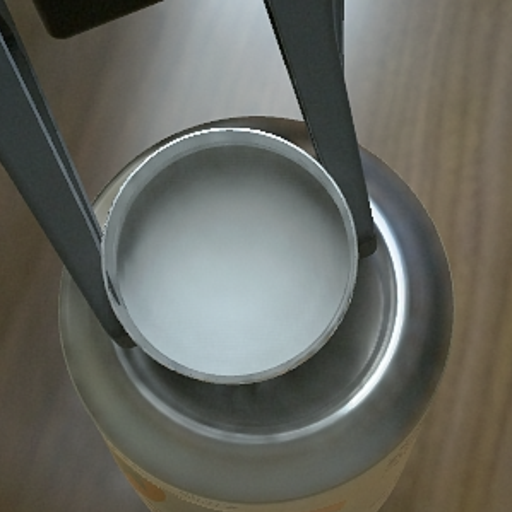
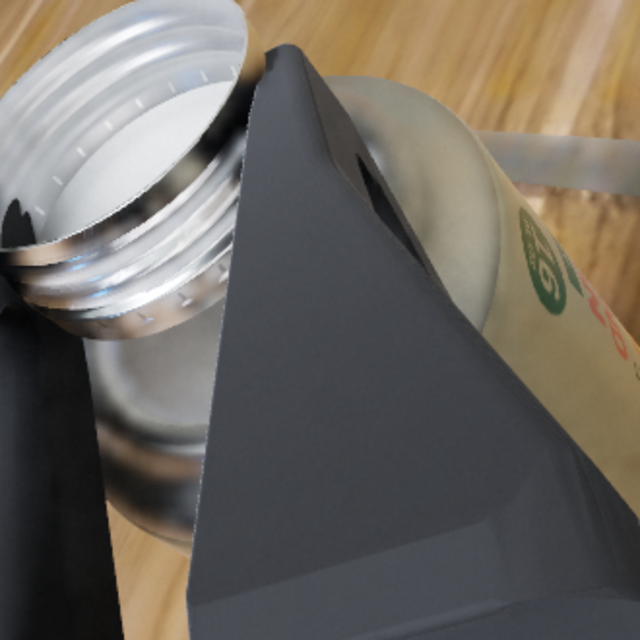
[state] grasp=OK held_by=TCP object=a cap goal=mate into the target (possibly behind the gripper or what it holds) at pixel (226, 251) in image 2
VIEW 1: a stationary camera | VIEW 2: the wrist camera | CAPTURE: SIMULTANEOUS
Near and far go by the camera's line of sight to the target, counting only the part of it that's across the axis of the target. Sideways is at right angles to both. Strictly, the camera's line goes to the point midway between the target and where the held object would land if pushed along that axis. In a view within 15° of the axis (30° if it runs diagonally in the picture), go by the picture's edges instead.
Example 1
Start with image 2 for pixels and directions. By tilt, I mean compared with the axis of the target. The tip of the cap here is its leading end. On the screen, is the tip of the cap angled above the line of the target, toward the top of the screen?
No
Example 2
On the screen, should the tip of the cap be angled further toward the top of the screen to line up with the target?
Yes
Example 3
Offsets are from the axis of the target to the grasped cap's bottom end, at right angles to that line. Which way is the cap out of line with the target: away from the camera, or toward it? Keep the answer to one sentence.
It is out of line toward the camera.
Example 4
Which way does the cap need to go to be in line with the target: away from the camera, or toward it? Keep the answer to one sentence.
It needs to go away from the camera.
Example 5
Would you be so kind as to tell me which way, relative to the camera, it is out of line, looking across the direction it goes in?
Toward the camera
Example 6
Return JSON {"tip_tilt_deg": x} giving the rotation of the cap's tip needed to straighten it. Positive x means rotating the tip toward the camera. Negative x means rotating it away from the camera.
{"tip_tilt_deg": -3.7}
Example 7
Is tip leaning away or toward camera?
toward
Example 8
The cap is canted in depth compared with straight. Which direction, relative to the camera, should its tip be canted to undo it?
Away from the camera
